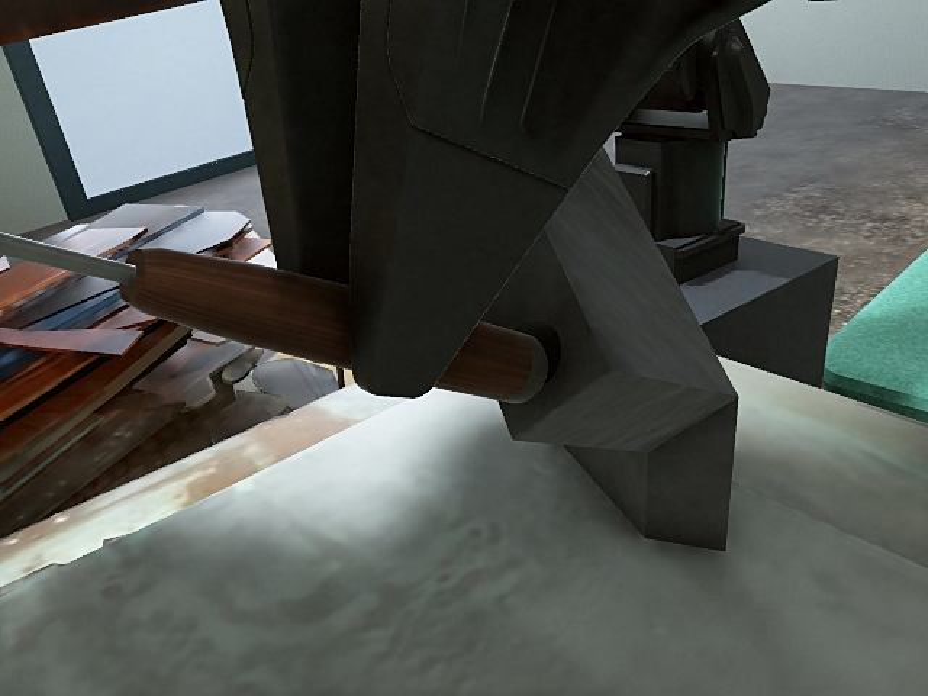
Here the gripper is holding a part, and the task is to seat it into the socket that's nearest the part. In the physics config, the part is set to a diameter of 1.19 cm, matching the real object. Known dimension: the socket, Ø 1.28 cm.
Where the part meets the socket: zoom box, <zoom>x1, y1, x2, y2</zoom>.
<zoom>430, 270, 600, 440</zoom>
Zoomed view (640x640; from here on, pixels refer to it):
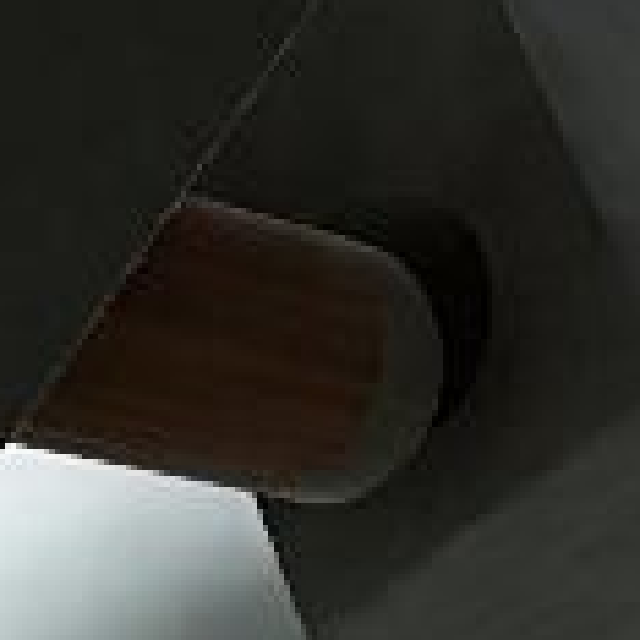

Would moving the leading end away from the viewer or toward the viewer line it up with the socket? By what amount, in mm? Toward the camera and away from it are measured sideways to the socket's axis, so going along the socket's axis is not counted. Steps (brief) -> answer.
Leading end at x=359, y=379, socket at x=385, y=318
Gap along the axis ≈ 4.3 mm
Pushed straight in, it lands at x=417, y=390
Its miss has a component of 46.1 px toward the viewer
Scale that way ≈ 16.3 px/mm
Offset = 46.1 / 16.3 = 2.8 mm
Answer: away, 2.8 mm

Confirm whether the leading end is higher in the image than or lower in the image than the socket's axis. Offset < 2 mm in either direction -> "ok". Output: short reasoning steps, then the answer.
Leading end at x=359, y=379, socket at x=385, y=318
Gap along the axis ≈ 4.3 mm
Pushed straight in, it lands at x=417, y=390
Its miss has a component of 64.1 px toward the bottom of the picture
Scale that way ≈ 21.21 px/mm
Offset = 64.1 / 21.21 = 3.0 mm
Answer: lower

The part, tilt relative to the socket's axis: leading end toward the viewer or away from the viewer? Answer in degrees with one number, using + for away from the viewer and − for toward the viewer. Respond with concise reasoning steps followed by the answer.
Leading end at x=359, y=379
10 mm back along its center line: x=217, y=344
If it were straight, that would be at x=210, y=351
The difference has a component of 4.6 px toward the viewer
At about 16.68 px/mm, that's 4.6 / 16.68 = 0.3 mm
Its back end leans asin(0.3 / 10) = 2° that way, so its leading end points away from the viewer
Answer: 2
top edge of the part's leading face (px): x=385, y=258
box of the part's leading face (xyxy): [264, 257, 459, 501]
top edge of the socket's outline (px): x=411, y=185
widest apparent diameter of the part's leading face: 247 px
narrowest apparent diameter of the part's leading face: 192 px
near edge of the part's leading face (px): x=456, y=399
